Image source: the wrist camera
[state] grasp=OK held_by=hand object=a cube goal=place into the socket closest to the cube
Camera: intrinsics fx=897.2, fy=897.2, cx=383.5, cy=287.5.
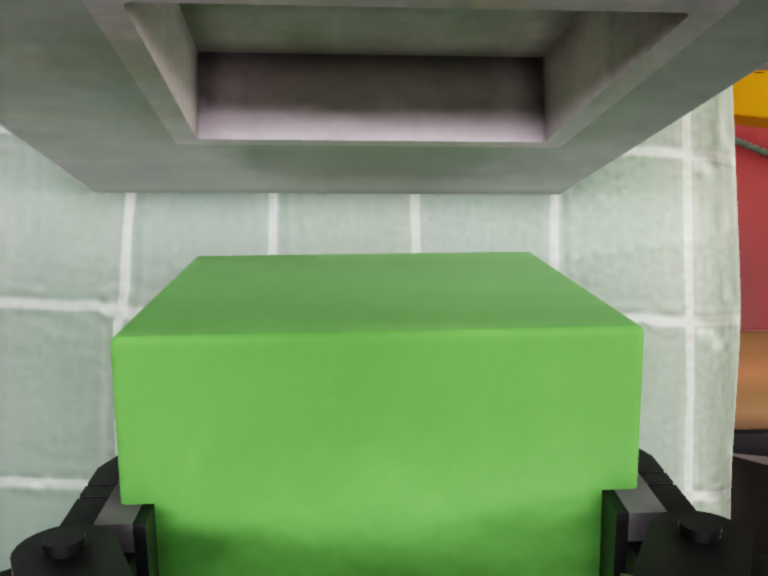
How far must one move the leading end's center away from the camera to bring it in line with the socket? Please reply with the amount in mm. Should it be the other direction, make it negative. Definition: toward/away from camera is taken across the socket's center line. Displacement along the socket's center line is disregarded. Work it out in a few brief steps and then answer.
Leading end at [371, 282], socket at [389, 90]
Gap along the axis ≈ 31.1 mm
Pushed straight in, it lands at [370, 100]
Its miss has a component of 10.1 px farther from the camera
Scale that way ≈ 1.7 px/mm
Offset = 10.1 / 1.7 = 5.9 mm
So: -5.9

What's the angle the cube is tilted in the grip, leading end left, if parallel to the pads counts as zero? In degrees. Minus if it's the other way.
0

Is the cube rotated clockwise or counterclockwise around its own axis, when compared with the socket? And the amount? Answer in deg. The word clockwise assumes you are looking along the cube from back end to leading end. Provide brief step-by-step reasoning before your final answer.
Across its leading end, its midline runs from [161, 286] to [577, 279]
Matched to the socket, that would run from [159, 287] to [576, 278]
So it's rolled about 2° counterclockwise
So: 2° counterclockwise

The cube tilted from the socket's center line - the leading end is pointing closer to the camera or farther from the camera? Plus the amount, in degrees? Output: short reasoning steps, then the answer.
If it were straight, the cube would be seen about 86° from end-on
It's seen about 100° from end-on
Its back end leans 100 - 86 = 14° farther from the camera, so its leading end points closer to the camera
So: 14° closer

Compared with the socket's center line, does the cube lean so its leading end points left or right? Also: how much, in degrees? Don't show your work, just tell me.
0°

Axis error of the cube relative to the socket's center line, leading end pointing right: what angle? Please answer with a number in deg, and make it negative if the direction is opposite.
0
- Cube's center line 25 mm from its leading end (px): [373, 425]
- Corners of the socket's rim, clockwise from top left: [121, 1], [690, 13], [546, 142], [196, 139]
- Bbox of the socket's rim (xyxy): [121, 1, 690, 142]
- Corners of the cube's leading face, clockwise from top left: [106, 335], [194, 255], [534, 250], [646, 325]
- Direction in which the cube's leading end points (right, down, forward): [-0.01, -0.98, -0.18]
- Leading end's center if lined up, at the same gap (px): [391, 279]
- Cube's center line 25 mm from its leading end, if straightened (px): [372, 433]
